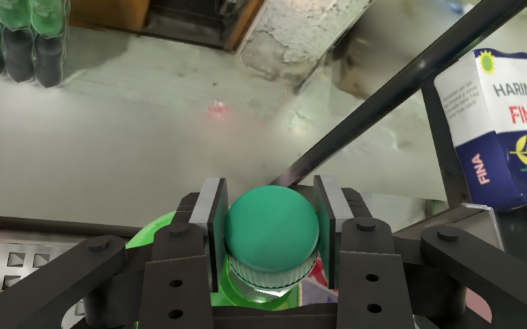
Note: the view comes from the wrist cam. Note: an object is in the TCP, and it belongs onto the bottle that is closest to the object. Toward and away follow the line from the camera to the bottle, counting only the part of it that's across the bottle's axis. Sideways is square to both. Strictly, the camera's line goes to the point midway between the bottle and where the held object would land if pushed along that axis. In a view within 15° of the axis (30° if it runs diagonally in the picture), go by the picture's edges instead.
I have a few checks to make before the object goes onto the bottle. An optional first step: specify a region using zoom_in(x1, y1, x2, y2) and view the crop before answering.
zoom_in(170, 149, 350, 329)
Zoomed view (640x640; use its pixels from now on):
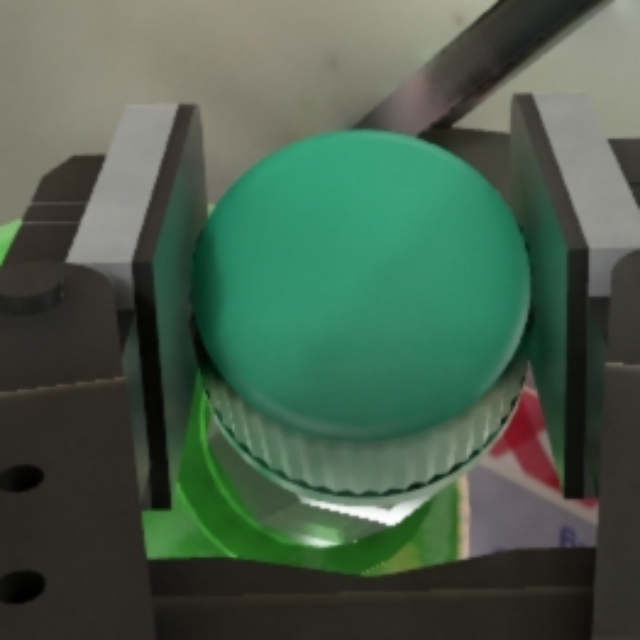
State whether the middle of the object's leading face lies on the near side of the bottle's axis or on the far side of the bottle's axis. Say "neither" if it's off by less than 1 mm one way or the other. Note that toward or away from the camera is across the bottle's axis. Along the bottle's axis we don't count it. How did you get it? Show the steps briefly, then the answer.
Leading end at [362, 344], bottle at [364, 397]
Gap along the axis ≈ 12.2 mm
Pushed straight on, it lands at [314, 374]
Its miss has a component of 32.2 px to the near side
Scale that way ≈ 8.73 px/mm
Offset = 32.2 / 8.73 = 3.7 mm
So: near side
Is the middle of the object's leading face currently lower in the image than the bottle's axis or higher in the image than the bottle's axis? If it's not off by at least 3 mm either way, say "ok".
higher
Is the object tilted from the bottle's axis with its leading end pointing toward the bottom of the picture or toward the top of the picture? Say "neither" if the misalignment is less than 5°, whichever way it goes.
down
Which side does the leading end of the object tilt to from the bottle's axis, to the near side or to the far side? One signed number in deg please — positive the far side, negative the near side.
18
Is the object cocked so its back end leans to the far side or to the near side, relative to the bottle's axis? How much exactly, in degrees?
near side, 18°
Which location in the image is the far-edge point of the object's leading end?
[488, 252]
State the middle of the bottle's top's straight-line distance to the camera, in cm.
16.8 cm
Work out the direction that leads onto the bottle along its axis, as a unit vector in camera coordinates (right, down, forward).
[-0.39, 0.41, 0.83]
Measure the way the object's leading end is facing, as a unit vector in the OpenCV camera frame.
[0.03, 0.53, 0.85]
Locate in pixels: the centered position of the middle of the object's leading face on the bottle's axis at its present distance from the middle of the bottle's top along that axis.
[415, 368]
